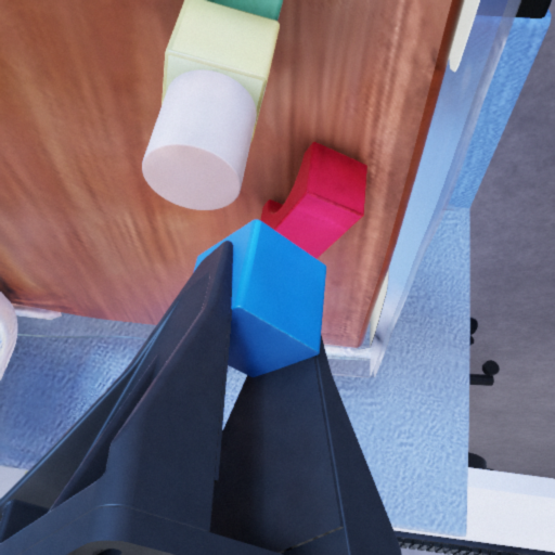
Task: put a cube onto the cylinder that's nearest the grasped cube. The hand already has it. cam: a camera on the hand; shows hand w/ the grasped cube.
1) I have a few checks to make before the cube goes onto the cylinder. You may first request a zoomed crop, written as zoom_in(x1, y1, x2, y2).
zoom_in(140, 70, 480, 410)
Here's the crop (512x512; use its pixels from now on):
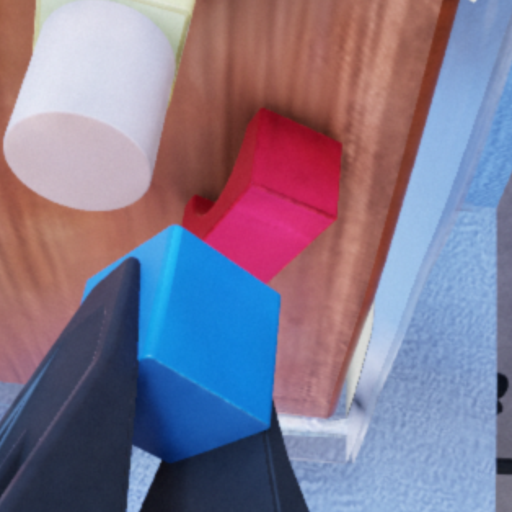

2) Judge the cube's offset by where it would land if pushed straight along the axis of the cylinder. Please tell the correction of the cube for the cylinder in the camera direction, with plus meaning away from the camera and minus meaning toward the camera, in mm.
-14.8 mm

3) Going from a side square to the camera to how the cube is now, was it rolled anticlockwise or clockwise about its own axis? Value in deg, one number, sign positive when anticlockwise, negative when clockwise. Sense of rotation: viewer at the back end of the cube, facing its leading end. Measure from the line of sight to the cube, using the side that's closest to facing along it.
-35

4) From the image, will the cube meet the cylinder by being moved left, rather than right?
Yes

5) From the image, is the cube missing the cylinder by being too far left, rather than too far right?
No

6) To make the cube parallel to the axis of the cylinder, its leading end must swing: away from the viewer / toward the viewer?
Toward

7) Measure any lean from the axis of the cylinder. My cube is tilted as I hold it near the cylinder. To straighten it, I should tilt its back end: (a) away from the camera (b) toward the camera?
a
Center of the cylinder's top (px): (77, 165)
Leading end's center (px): (183, 288)
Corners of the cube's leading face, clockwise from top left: (83, 281), (175, 220), (285, 296), (189, 344)
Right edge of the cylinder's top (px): (151, 183)
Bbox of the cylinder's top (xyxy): [2, 111, 150, 211]
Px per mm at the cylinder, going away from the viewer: 3.3
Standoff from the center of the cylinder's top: 12.4 mm
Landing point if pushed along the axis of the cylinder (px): (192, 238)
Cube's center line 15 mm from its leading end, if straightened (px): (171, 354)
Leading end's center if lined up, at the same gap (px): (62, 217)
